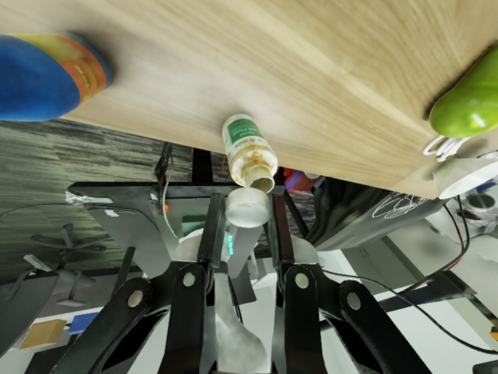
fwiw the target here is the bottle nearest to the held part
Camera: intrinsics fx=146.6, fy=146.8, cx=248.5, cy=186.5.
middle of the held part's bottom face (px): (248, 201)
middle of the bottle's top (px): (261, 186)
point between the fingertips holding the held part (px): (247, 200)
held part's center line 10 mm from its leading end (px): (247, 214)
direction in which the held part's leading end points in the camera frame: [0.03, -0.71, 0.70]
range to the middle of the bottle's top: 11.3 cm
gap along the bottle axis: 17.1 mm
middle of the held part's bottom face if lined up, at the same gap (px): (268, 204)
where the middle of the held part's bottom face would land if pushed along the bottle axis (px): (242, 183)
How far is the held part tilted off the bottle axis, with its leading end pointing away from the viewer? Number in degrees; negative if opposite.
5
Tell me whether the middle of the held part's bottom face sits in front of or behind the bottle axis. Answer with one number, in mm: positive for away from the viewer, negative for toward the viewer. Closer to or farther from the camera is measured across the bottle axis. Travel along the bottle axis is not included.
-10.9
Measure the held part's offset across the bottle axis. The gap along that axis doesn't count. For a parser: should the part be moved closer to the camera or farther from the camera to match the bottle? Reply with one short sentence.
It should be moved farther from the camera.
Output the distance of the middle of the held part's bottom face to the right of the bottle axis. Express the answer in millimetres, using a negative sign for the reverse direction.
-12.3
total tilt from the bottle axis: 15 degrees
